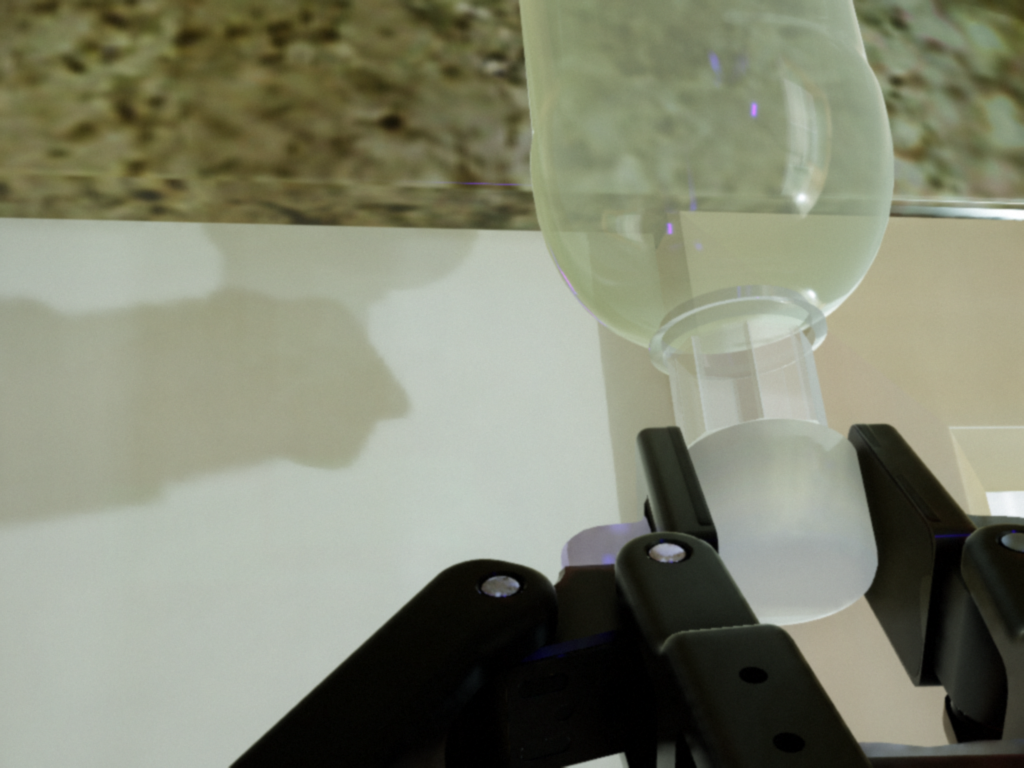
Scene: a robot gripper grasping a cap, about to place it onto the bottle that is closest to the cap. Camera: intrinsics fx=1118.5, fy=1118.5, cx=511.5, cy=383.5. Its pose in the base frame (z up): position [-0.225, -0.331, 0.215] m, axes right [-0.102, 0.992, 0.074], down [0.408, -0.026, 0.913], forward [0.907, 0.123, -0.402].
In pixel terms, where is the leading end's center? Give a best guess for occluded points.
[763, 473]

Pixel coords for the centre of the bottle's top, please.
[754, 445]

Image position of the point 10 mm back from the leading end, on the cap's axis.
[773, 530]

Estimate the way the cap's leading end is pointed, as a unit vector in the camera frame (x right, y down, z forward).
[0.01, -0.78, 0.63]

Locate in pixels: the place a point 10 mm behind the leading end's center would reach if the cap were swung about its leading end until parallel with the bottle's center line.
[774, 537]

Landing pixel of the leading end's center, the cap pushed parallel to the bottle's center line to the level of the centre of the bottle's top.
[758, 444]

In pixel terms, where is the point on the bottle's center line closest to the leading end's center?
[759, 473]

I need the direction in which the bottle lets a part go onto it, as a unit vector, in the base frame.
[0.00, 0.00, -1.00]

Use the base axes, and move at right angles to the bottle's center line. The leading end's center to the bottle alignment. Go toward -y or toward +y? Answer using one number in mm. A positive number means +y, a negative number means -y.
-1

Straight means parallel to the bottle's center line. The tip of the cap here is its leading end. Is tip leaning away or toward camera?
away

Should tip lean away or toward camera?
toward
